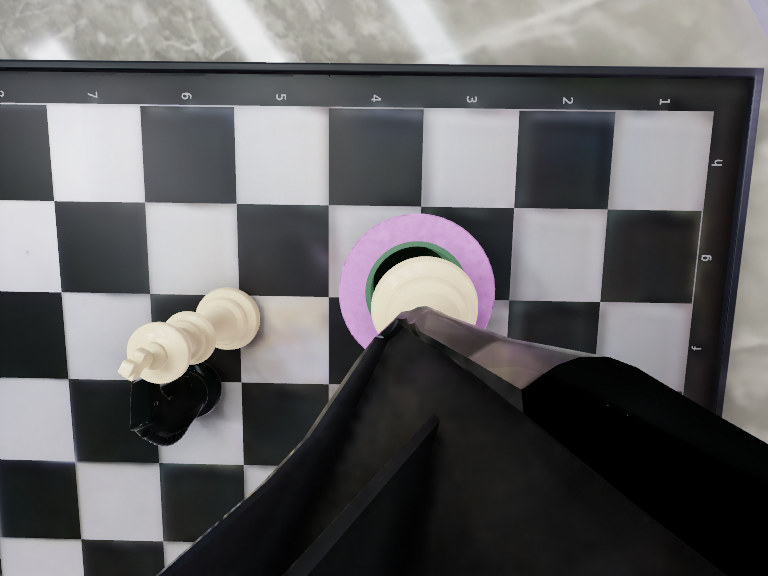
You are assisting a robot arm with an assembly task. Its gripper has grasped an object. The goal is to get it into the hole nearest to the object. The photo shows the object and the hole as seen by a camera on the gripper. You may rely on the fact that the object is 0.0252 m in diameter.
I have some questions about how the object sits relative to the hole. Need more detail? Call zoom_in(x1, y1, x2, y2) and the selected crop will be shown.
zoom_in(280, 210, 450, 380)
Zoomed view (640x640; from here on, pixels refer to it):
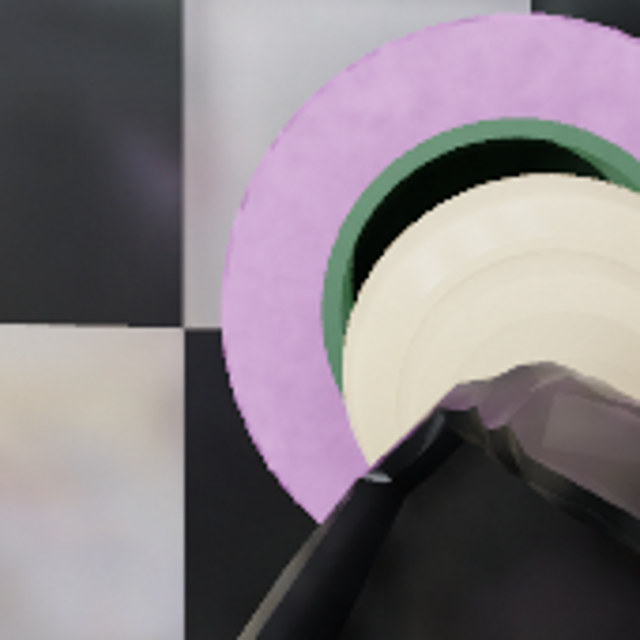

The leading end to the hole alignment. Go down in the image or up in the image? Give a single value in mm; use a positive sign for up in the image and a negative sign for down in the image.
0.3

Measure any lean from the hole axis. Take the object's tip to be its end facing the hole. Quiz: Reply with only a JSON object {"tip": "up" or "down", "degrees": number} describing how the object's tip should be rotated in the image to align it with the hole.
{"tip": "down", "degrees": 10}

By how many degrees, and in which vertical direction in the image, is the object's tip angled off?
10° up
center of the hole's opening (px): [515, 312]
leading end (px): [540, 360]
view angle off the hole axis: 8°

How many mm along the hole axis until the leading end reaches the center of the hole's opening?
Unclear when looking along the axis: about 11 to 24 mm. A side view would help.
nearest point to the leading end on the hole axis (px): [536, 355]
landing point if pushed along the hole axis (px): [518, 316]
